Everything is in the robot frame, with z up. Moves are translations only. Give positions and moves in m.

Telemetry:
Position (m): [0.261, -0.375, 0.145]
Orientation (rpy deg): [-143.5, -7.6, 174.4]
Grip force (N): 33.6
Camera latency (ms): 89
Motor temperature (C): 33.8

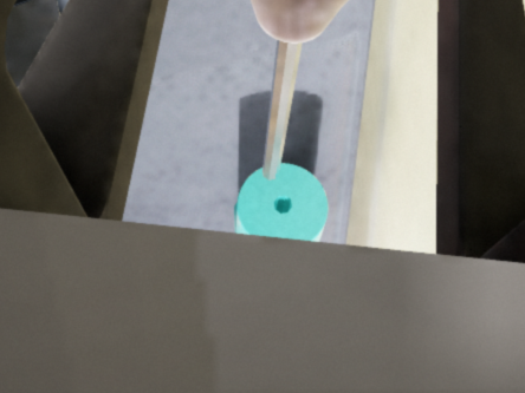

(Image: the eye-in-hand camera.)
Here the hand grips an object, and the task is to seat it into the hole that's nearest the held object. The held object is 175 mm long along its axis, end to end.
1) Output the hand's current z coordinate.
0.145 m
